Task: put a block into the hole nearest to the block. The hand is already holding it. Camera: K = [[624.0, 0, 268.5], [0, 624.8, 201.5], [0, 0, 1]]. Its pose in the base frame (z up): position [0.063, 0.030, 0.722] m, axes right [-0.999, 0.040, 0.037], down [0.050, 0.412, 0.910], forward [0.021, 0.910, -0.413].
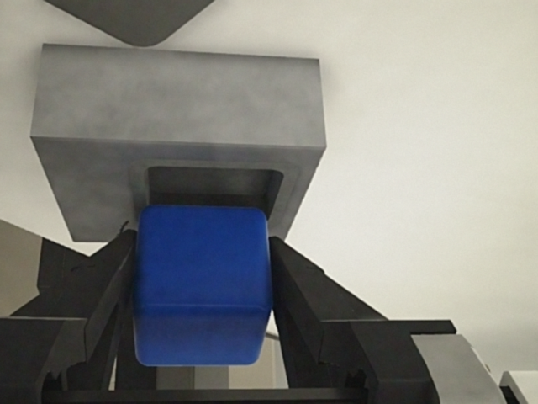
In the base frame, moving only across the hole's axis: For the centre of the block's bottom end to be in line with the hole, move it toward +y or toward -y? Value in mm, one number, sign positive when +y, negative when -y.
-19.3

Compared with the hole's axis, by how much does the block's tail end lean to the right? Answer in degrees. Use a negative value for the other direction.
0.3

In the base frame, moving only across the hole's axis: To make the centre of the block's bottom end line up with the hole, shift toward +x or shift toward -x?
-x

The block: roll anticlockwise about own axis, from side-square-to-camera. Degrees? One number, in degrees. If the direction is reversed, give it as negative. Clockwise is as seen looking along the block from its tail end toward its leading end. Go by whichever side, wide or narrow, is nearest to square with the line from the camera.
-2.5

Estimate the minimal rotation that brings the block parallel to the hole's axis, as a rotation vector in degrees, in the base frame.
[-15, 2, 0]

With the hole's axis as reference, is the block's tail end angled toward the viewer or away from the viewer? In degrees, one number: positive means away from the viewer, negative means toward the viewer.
-14.7

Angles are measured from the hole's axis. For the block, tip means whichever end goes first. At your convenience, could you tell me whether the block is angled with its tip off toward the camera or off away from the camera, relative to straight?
Away

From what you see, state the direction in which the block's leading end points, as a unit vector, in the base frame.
[0.04, 0.25, -0.97]

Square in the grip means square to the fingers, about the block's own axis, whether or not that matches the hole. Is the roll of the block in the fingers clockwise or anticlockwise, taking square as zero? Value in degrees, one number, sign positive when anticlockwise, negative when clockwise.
-0.7

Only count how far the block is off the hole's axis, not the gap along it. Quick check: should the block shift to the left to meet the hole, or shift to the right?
It should shift to the right.

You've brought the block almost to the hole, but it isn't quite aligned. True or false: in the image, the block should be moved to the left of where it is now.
False

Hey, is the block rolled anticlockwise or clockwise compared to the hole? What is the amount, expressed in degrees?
0.3° clockwise

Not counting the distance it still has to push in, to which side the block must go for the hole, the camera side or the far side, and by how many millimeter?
To the camera side, 20.0 mm.

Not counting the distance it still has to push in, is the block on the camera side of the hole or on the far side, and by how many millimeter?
On the far side, 20.0 mm.
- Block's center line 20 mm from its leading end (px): [201, 287]
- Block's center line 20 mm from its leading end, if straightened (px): [200, 293]
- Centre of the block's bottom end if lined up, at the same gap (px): [211, 214]
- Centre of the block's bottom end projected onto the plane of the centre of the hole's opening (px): [201, 221]
